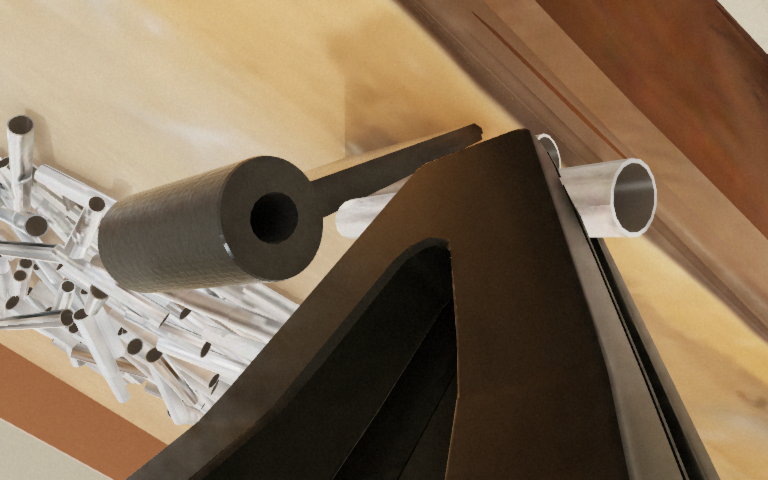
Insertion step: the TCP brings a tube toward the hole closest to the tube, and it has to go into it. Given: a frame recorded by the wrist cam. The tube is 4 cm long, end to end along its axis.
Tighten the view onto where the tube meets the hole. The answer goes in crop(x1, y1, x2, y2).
crop(190, 160, 390, 360)
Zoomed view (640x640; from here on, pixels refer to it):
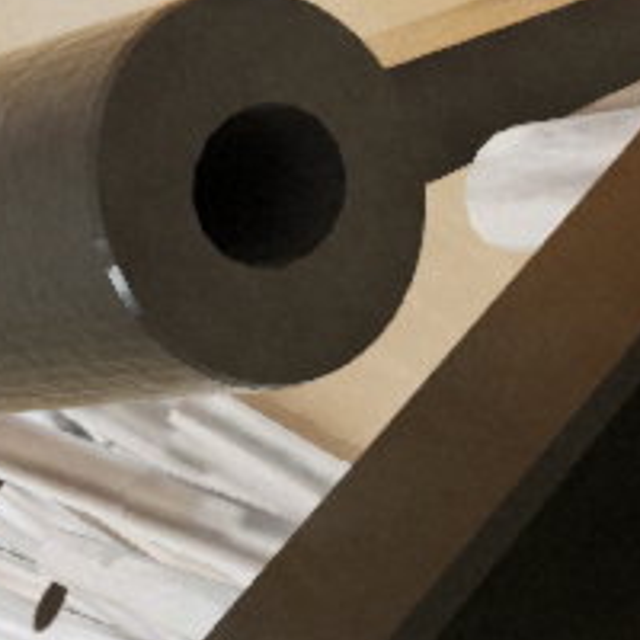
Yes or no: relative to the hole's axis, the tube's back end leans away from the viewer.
No
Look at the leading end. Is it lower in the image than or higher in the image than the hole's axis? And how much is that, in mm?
2.1 mm lower
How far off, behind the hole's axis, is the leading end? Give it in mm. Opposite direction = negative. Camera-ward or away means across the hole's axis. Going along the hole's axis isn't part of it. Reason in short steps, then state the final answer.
Leading end at (521, 188), hole at (271, 185)
Gap along the axis ≈ 12.8 mm
Pushed straight in, it lands at (329, 221)
Its miss has a component of 50.3 px away from the viewer
Scale that way ≈ 18.03 px/mm
Offset = 50.3 / 18.03 = 2.8 mm
So: 2.8
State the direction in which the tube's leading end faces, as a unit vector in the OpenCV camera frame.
[-0.66, 0.03, 0.75]
